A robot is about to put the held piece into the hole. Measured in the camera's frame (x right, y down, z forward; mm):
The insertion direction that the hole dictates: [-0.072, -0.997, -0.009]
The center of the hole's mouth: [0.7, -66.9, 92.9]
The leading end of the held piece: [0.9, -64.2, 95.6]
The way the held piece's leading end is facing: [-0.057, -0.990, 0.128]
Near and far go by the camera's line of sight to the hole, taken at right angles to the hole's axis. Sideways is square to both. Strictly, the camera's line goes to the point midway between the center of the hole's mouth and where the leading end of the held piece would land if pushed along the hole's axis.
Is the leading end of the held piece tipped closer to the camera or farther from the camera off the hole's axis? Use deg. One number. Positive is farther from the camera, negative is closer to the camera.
8

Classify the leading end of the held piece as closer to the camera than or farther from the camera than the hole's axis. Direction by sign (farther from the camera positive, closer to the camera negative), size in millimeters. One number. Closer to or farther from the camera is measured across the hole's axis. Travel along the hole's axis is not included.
2.8

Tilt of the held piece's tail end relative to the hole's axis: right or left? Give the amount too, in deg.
0 degrees
